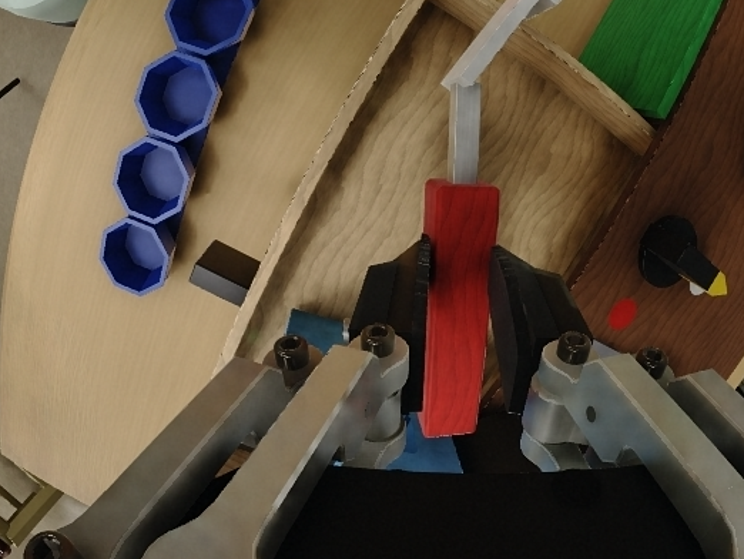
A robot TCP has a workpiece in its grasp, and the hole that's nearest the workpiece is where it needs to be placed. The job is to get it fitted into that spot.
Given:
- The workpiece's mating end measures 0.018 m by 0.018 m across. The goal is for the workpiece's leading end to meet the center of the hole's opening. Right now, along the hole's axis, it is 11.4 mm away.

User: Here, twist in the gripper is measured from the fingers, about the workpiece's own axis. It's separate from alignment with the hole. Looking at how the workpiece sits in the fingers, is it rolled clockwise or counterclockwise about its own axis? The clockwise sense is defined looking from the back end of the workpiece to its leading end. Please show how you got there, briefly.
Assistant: Across its leading end, its midline runs from (419, 424) to (469, 419)
Square in the fingers, that would run from (418, 420) to (470, 422)
So it's rolled about 12° counterclockwise
Final answer: Counterclockwise

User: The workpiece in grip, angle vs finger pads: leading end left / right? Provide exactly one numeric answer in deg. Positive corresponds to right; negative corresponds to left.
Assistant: 0

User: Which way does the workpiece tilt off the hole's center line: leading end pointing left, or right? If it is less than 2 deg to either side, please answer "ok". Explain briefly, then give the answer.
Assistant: Leading end at (444, 422)
50 mm back along its center line: (455, 289)
If it were straight, that would be at (508, 299)
The difference has a component of 52.7 px left
At about 3.29 px/mm, that's 52.7 / 3.29 = 16.0 mm
Its back end leans asin(16.0 / 50) = 19° that way, so its leading end points right
Final answer: Right

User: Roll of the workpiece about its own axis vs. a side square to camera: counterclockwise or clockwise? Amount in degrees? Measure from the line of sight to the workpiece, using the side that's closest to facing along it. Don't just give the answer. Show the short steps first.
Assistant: Across its leading end, its midline runs from (419, 424) to (469, 419)
Square to the camera, that would run from (419, 419) to (470, 423)
So it's rolled about 16° counterclockwise
Final answer: Counterclockwise, 16 deg

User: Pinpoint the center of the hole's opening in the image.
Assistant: (386, 428)

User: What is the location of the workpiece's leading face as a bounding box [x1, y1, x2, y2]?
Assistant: [414, 405, 476, 440]

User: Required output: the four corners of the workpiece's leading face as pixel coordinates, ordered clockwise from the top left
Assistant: (414, 409), (462, 405), (476, 435), (424, 440)

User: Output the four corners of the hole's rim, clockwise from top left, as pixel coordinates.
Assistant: (357, 404), (410, 415), (418, 454), (359, 443)

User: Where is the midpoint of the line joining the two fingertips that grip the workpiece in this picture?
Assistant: (457, 250)

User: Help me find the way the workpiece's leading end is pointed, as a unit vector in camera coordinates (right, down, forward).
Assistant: [-0.03, 0.96, 0.27]

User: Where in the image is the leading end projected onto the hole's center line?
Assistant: (398, 405)

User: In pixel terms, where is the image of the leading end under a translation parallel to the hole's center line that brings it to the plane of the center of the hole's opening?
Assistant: (432, 444)

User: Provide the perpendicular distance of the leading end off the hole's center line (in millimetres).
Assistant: 17.4 mm
